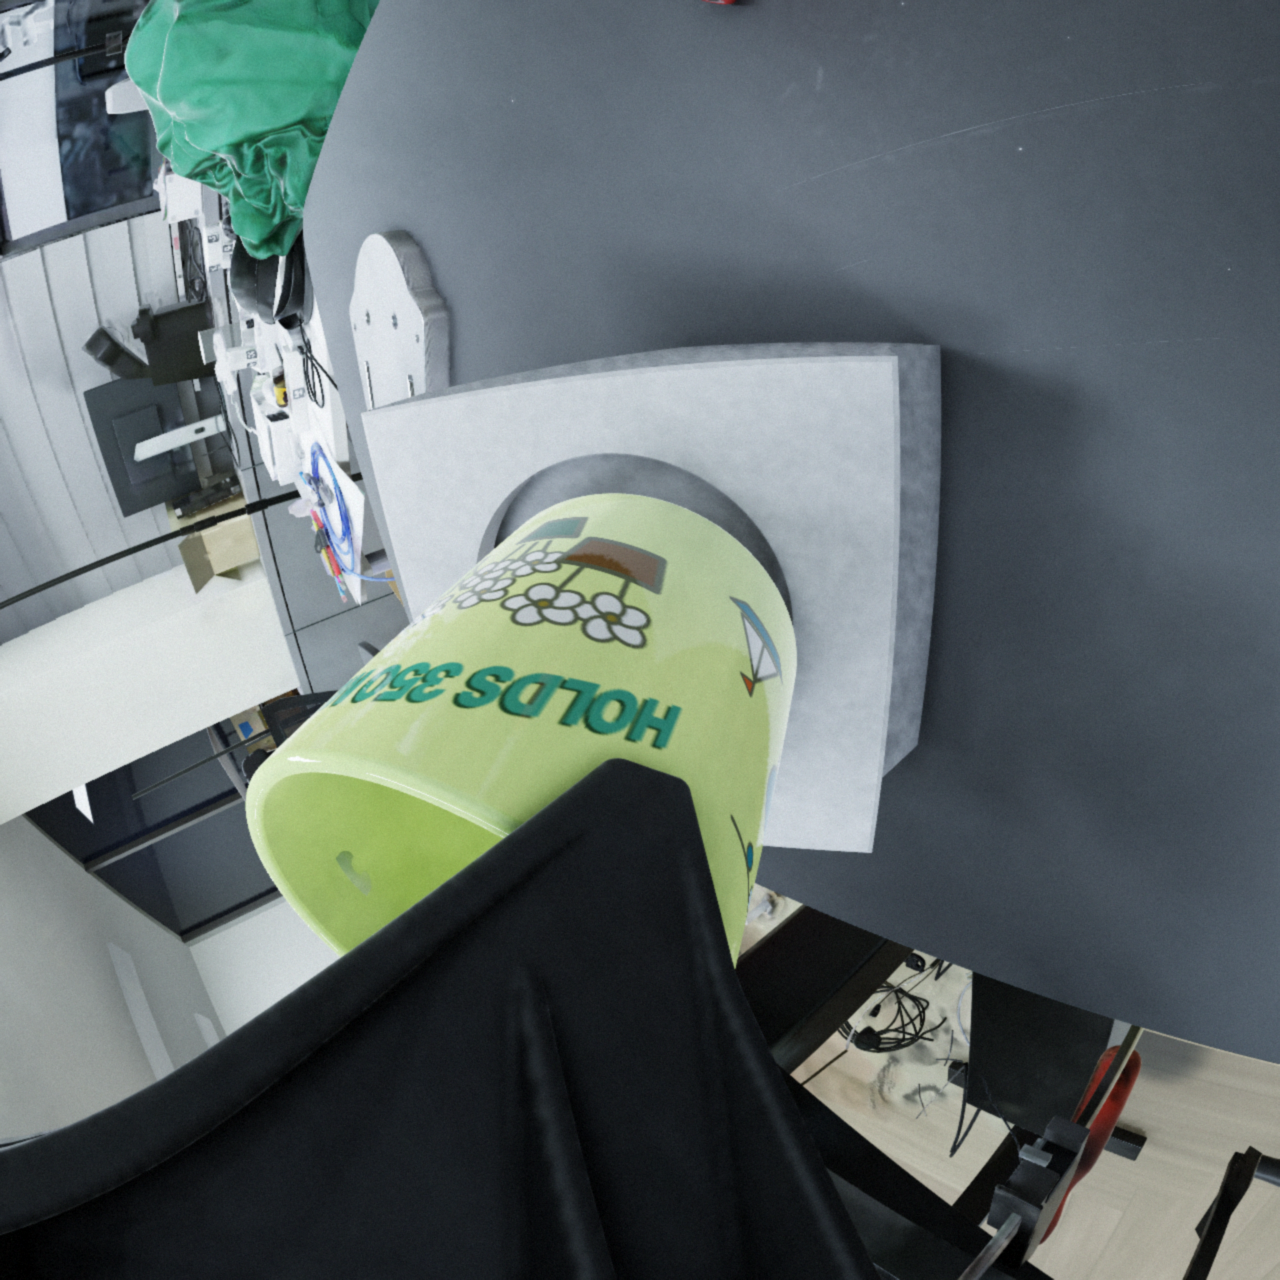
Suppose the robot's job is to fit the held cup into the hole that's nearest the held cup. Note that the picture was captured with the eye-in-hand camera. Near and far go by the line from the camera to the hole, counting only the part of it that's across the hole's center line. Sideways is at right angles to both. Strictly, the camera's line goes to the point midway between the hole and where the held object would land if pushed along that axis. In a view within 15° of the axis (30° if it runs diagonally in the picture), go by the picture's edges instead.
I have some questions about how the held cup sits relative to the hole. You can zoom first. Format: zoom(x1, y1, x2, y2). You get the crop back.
zoom(350, 340, 980, 970)
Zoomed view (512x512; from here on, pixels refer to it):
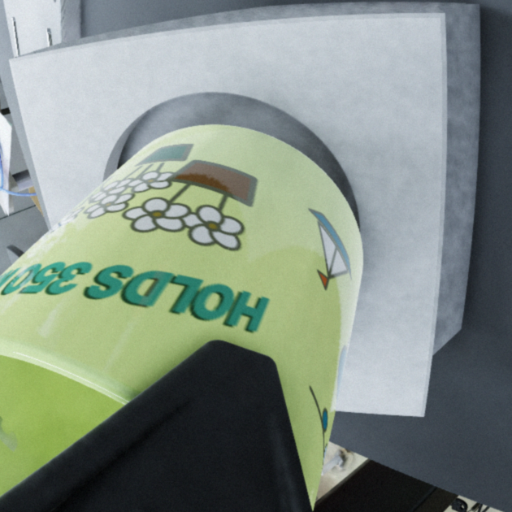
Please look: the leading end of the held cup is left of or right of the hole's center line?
right
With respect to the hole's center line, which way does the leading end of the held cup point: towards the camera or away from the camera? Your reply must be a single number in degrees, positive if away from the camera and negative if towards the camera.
-3
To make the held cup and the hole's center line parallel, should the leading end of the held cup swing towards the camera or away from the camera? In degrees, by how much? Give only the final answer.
away, 3 degrees
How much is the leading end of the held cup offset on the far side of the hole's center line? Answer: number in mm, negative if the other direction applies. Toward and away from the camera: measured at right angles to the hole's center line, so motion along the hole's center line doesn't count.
0.8
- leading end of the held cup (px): (231,247)
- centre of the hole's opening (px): (222,226)
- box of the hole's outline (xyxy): [101, 92, 359, 335]
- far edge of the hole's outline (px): (169,311)
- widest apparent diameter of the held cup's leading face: 259 px
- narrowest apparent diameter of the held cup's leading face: 208 px
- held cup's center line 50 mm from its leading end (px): (171,353)
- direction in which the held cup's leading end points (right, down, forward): [0.29, -0.52, 0.80]
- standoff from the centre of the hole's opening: 6.1 mm
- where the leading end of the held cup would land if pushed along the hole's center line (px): (236,238)
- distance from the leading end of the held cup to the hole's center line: 6.2 mm
